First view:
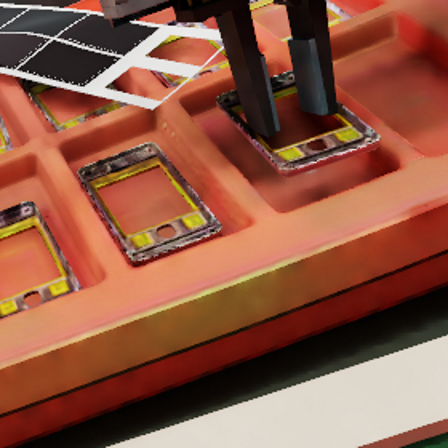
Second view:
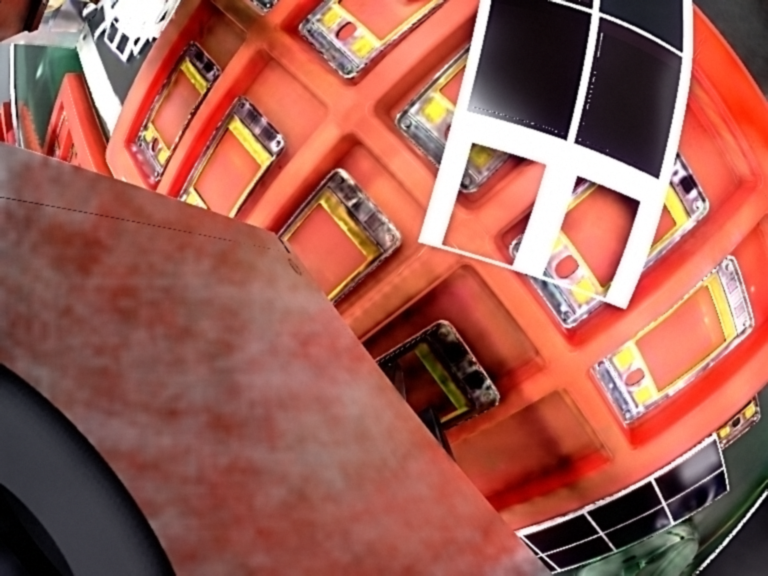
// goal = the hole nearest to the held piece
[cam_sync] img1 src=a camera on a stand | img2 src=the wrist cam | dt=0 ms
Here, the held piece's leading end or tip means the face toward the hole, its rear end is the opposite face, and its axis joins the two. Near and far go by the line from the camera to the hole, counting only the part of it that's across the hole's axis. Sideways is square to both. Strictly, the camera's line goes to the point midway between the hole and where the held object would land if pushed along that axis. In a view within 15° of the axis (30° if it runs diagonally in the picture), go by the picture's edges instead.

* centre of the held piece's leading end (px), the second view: [393, 403]
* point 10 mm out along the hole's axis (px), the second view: [399, 395]
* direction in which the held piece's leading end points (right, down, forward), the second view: [0.26, -0.22, 0.94]
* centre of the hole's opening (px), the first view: [278, 128]
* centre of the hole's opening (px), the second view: [405, 384]
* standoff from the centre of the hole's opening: 6.0 mm
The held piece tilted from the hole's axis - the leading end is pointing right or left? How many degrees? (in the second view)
left, 1.8°
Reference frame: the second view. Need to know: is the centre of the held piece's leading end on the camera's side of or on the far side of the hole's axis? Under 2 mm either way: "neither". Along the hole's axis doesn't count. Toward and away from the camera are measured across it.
far side
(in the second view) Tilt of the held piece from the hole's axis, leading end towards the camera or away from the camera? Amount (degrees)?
away, 4.6°
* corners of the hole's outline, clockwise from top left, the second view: [294, 391], [464, 255], [551, 365], [364, 464]
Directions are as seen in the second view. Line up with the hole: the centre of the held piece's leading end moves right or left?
right
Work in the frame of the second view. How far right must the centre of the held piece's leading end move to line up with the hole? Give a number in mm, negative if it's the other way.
1.0
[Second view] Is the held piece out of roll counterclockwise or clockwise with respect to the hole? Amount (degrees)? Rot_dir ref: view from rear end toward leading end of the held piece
clockwise, 4.8°
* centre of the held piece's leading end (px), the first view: [291, 124]
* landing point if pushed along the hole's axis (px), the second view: [397, 396]
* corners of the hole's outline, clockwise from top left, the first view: [174, 98], [275, 60], [407, 164], [281, 212]
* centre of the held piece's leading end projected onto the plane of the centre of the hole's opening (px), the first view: [292, 133]
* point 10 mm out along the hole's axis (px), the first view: [277, 112]
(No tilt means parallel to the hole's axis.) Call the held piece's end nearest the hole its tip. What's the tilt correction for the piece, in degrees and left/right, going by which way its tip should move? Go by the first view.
2.5° left
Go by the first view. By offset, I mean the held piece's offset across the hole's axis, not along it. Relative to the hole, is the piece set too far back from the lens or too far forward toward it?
Too far forward toward the lens, 6.3 mm.
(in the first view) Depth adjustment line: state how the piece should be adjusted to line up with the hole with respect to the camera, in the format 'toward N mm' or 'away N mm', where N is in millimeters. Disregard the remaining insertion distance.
away 6.3 mm
